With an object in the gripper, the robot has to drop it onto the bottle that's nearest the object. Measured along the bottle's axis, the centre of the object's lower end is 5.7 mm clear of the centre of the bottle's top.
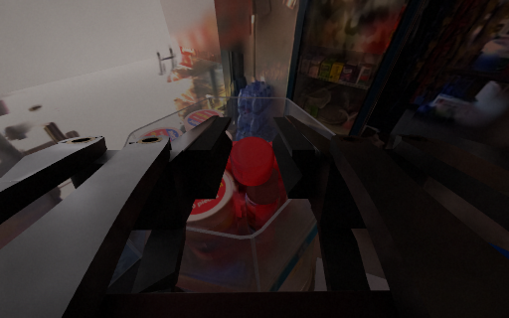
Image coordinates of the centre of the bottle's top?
(263, 175)

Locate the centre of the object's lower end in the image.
(252, 168)

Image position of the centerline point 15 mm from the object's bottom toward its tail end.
(252, 155)

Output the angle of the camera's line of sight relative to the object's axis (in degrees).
35

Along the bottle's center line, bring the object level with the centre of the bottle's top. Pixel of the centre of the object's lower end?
(252, 173)

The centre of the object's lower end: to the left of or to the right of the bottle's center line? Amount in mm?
7.9 mm left

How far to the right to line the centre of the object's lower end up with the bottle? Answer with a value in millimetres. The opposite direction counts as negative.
7.9

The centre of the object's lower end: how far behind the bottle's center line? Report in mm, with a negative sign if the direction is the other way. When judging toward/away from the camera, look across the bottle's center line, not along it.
1.3

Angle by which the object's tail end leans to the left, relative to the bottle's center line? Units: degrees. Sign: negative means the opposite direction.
-1

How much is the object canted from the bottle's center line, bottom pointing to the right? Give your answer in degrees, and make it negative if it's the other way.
-1

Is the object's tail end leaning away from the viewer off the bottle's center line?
no
